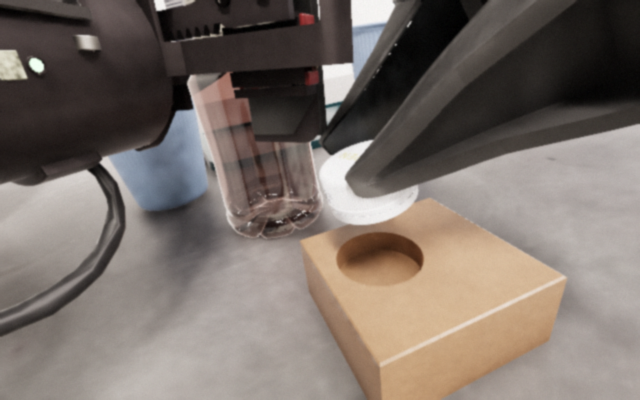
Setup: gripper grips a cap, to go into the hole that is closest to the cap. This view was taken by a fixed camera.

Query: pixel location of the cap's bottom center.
(373, 197)

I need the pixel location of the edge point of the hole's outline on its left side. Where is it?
(336, 257)

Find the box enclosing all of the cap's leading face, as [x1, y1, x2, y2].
[331, 174, 418, 225]

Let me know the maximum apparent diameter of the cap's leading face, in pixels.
89

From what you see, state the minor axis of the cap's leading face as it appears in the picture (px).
46

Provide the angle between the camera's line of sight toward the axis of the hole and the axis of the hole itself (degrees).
52

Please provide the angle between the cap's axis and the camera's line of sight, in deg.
58

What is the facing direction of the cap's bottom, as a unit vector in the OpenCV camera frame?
[0.32, 0.82, 0.48]

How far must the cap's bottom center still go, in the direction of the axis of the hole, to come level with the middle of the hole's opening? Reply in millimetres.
25.6 mm

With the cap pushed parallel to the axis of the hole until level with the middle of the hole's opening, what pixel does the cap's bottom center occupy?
(376, 257)

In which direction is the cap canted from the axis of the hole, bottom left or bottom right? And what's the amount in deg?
11° right

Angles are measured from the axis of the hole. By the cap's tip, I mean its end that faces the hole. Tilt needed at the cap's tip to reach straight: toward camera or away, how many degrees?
Toward, 4°

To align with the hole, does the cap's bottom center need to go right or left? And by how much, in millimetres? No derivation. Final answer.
0.8 mm right

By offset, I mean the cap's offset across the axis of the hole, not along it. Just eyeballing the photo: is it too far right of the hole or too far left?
It's too far left.

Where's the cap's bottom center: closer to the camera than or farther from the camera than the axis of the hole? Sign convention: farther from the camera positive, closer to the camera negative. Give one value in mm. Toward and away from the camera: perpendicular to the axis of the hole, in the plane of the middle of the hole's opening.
-0.8
